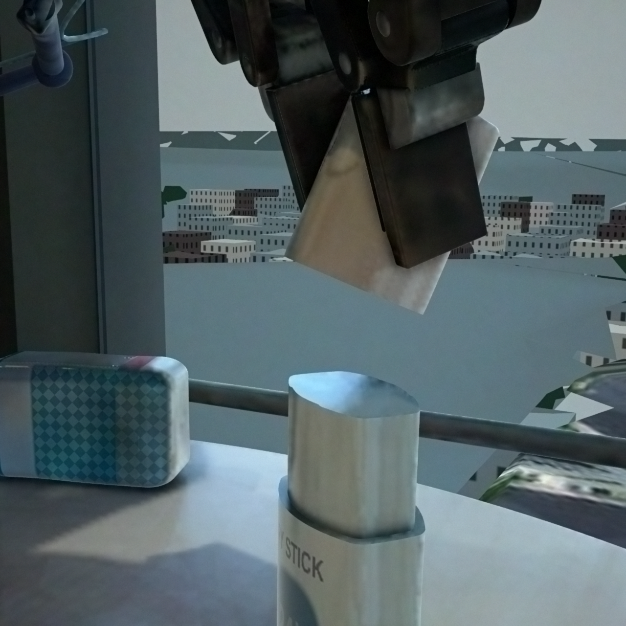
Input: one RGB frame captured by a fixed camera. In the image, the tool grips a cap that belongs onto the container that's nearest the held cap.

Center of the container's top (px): (350, 390)
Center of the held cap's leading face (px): (348, 284)
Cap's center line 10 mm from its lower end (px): (365, 246)
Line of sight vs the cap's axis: 89°
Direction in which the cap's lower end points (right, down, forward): [-0.39, 0.92, 0.07]
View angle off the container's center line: 75°
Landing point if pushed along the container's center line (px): (346, 380)
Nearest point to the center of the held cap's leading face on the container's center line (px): (353, 290)
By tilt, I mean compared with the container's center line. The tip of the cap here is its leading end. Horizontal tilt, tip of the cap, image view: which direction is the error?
Left
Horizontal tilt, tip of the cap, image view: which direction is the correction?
Right
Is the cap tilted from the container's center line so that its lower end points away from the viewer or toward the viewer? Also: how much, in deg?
6° toward
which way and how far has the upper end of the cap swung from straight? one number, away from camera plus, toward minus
+6°
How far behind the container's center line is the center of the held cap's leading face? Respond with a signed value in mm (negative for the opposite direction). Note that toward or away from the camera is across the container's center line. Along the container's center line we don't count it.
9.5
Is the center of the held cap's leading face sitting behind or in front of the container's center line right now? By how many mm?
9.5 mm behind
